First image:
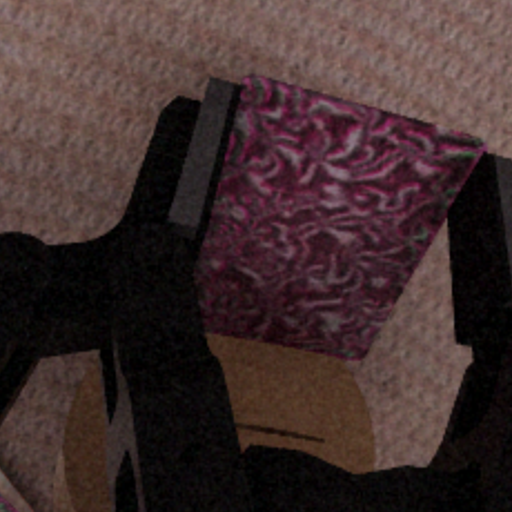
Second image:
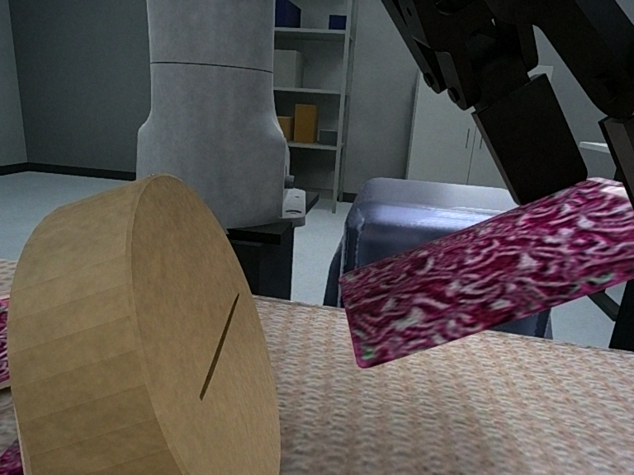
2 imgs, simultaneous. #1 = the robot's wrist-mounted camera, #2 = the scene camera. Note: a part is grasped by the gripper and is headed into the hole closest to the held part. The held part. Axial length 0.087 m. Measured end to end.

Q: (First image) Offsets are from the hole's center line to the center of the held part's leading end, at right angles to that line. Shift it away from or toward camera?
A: Toward
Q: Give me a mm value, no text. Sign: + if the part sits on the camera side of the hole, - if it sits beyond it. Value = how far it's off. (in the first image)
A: -5
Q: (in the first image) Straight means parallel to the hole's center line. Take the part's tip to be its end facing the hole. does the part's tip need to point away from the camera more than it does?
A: no
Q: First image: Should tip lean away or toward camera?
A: toward
